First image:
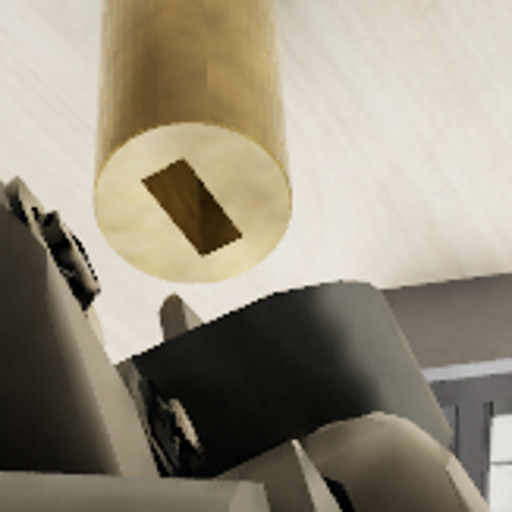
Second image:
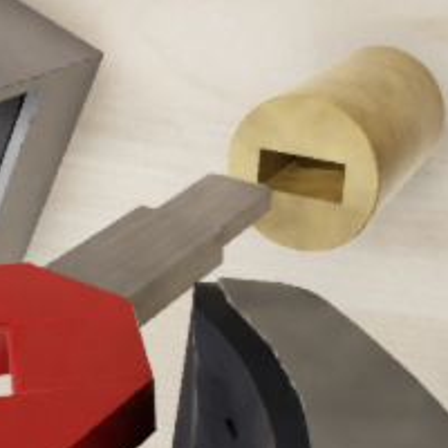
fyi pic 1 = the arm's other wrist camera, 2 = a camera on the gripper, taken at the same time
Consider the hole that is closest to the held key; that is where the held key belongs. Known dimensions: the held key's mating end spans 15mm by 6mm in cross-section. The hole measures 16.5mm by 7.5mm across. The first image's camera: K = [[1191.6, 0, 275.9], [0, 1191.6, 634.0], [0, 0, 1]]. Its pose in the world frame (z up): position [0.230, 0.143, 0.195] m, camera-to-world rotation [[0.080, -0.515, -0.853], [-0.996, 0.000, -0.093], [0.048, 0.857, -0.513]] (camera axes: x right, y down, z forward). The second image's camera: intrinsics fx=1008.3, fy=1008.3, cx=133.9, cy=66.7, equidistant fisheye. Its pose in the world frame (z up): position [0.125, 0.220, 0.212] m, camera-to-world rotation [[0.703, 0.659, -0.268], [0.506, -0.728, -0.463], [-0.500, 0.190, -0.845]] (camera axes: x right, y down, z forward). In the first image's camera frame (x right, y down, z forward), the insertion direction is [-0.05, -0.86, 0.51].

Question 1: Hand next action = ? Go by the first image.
Swing the held key's tail end 9 deg to the left and 2 deg toward the viewer, pivoting on its leading end. Move the held key 1 mm to the right and 4 mm toward the viewer. Then guide it straight in.
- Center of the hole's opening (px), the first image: (193,209)
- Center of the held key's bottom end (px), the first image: (188,312)
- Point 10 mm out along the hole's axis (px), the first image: (194,256)
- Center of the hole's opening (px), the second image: (300,175)
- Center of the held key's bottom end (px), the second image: (248,184)
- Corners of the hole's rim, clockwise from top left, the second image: (259,147), (346,164), (342,204), (256,186)
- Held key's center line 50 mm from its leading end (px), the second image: (48,326)
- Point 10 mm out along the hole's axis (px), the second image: (279,192)
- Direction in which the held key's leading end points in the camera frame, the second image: [0.59, -0.28, 0.76]
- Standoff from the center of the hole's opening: 17 mm
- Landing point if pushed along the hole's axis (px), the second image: (286,157)
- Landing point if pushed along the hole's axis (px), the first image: (187,231)
